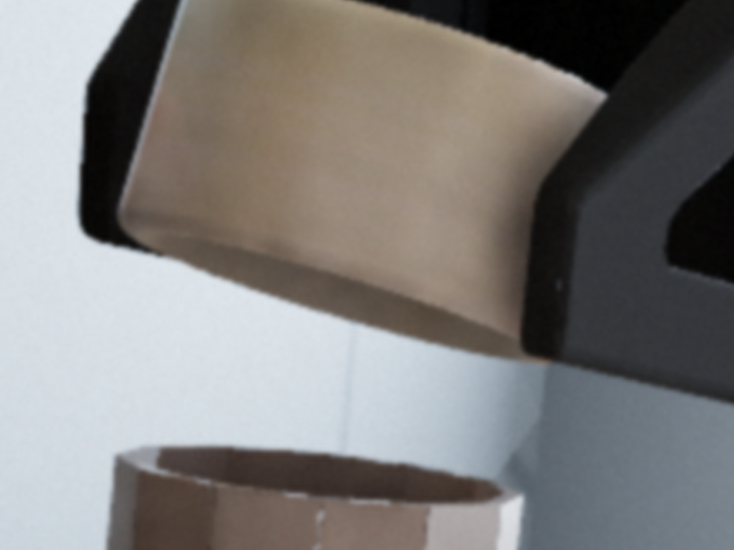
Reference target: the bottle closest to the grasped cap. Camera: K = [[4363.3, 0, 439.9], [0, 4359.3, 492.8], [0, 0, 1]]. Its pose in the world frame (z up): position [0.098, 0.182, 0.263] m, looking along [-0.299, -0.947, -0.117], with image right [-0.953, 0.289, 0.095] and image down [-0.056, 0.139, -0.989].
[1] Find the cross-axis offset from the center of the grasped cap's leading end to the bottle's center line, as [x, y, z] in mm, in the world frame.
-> [0.3, -0.3, 0.0]
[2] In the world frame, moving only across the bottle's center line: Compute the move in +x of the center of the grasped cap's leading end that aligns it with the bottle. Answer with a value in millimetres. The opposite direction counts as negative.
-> 0.3
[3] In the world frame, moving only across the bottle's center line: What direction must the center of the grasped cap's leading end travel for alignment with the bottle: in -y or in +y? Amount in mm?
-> -y, 0.3 mm
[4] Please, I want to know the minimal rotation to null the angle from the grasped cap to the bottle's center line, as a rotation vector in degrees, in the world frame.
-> [-6, 14, 0]
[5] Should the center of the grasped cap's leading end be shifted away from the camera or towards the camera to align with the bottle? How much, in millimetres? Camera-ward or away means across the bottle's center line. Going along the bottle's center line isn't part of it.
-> Unclear from this view: somewhere between 8.0 mm towards and 3.0 mm away. A closer look or another angle would help.
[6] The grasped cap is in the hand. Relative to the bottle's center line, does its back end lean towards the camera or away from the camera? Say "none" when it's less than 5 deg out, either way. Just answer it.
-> away
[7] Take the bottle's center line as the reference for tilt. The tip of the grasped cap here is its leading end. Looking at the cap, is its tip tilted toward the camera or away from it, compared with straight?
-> toward
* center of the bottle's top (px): (319, 472)
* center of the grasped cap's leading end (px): (339, 299)
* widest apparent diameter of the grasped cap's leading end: 472 px
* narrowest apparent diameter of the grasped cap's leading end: 41 px
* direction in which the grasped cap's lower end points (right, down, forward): [-0.29, 0.96, -0.05]
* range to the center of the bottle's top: 36.7 cm
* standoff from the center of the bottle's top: 14.7 mm
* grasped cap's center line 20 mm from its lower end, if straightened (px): (362, 60)
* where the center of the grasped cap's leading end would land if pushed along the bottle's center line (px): (323, 473)
